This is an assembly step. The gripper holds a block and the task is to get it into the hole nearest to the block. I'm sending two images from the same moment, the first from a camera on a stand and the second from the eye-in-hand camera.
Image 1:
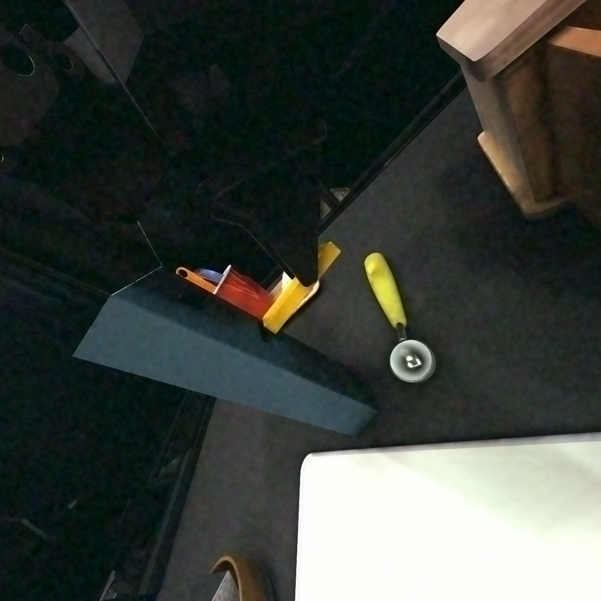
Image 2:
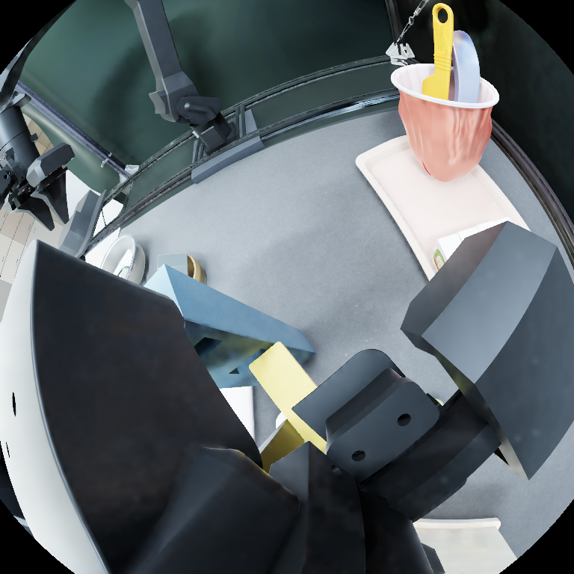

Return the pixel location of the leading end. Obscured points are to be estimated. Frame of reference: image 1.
x=268, y=325

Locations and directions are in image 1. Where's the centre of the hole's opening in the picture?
x=267, y=333

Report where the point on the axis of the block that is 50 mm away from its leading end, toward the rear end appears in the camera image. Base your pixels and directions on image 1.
x=309, y=273

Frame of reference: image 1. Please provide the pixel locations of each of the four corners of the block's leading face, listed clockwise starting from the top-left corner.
x=262, y=317, x=272, y=324, x=274, y=335, x=263, y=327

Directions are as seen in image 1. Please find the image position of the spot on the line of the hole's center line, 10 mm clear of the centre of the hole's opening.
x=275, y=322

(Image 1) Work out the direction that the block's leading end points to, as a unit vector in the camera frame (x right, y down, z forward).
[-0.62, 0.79, 0.01]

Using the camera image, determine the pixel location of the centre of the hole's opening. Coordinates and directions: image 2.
x=249, y=362

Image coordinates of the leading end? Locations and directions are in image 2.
x=265, y=354

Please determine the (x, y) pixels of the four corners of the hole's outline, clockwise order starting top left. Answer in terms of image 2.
x=228, y=373, x=261, y=348, x=270, y=350, x=239, y=373

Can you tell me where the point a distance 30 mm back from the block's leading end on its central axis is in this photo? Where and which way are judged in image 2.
x=295, y=392

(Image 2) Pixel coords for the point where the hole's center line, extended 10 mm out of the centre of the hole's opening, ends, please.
x=257, y=375

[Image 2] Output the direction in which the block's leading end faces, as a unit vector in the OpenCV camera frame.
[-0.60, -0.68, 0.42]

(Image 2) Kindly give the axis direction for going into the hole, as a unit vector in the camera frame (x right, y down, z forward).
[-0.53, -0.71, 0.47]

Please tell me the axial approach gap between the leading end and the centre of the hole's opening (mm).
1 mm

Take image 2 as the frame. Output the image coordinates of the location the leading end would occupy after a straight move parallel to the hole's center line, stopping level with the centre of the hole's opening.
x=264, y=352

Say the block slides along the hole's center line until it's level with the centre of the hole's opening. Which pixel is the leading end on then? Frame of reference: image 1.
x=267, y=327

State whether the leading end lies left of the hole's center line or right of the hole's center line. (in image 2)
Right

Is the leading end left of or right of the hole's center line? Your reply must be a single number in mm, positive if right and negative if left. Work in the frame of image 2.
+11

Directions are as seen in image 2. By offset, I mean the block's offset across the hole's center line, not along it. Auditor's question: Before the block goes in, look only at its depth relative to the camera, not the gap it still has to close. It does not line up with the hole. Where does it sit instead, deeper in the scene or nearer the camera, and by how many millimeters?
Nearer the camera, 3 mm

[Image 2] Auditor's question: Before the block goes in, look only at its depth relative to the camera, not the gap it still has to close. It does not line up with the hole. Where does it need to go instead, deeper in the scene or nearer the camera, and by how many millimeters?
Deeper in the scene, 3 mm

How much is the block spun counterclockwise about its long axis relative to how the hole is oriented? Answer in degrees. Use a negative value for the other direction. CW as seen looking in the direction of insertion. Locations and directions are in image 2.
-11

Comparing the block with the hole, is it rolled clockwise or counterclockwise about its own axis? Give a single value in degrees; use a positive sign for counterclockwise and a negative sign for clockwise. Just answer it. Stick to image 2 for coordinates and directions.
-11

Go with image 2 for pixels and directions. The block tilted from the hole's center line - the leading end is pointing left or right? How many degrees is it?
Left, 5°

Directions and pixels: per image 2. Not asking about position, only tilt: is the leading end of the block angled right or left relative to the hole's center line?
Left

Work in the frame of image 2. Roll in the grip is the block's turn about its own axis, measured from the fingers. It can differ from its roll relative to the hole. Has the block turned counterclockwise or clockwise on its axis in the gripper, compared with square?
Clockwise
